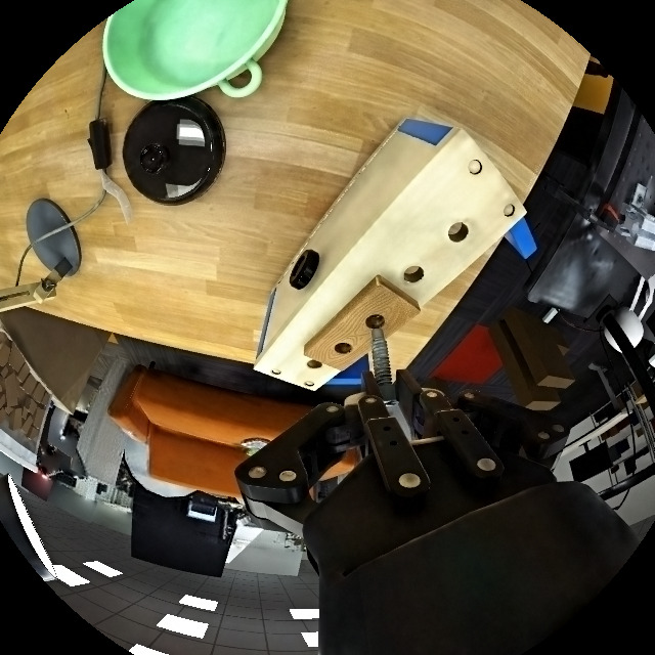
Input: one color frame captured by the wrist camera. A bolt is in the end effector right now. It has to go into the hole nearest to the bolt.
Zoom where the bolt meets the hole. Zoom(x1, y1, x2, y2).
zoom(320, 270, 430, 380)
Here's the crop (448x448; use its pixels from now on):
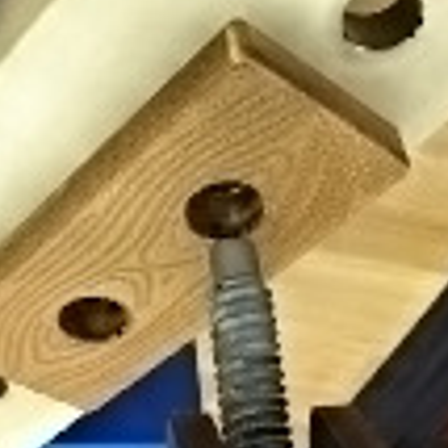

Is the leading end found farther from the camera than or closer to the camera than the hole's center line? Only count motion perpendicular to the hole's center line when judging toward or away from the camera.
farther

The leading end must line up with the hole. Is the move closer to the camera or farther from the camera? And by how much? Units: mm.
closer, 7 mm

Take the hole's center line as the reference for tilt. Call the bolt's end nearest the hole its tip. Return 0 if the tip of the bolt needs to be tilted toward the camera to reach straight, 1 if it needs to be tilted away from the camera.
1

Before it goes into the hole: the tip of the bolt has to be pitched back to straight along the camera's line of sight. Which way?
Away from the lens
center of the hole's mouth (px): (224, 210)
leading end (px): (232, 247)
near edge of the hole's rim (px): (220, 183)
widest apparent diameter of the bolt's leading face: 49 px
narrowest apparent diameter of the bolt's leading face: 23 px
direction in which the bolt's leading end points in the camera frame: [-0.03, -0.87, 0.50]
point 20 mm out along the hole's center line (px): (239, 302)
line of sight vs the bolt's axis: 62 degrees
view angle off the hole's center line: 47 degrees
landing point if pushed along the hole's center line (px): (230, 236)
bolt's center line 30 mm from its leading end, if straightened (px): (253, 392)
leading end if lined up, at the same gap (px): (226, 221)
